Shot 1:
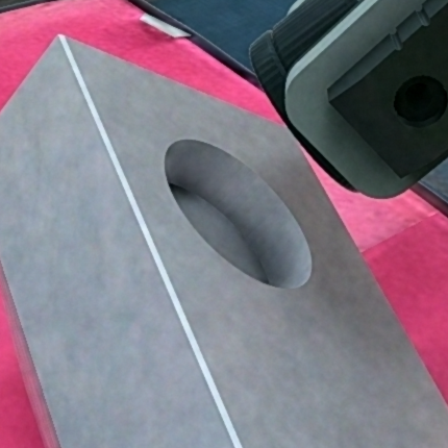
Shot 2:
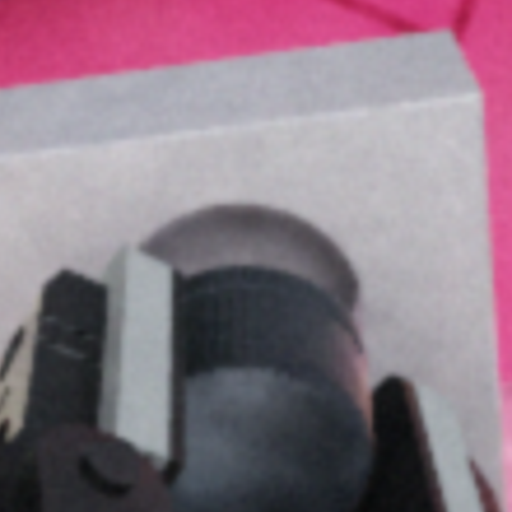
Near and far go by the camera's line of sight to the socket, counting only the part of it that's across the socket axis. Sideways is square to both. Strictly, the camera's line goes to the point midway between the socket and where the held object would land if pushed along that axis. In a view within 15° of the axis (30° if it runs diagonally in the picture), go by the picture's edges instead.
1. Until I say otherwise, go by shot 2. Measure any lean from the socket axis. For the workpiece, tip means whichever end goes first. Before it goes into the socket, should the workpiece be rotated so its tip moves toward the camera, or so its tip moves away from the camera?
It should be rotated so its tip moves away from the camera.

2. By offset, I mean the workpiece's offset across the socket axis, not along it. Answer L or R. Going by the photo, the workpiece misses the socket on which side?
R

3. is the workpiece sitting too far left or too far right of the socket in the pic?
too far right

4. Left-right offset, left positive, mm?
-0.6 mm

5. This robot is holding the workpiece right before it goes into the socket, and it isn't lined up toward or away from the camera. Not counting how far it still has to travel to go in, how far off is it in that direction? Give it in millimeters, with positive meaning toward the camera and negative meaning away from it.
+3.9 mm
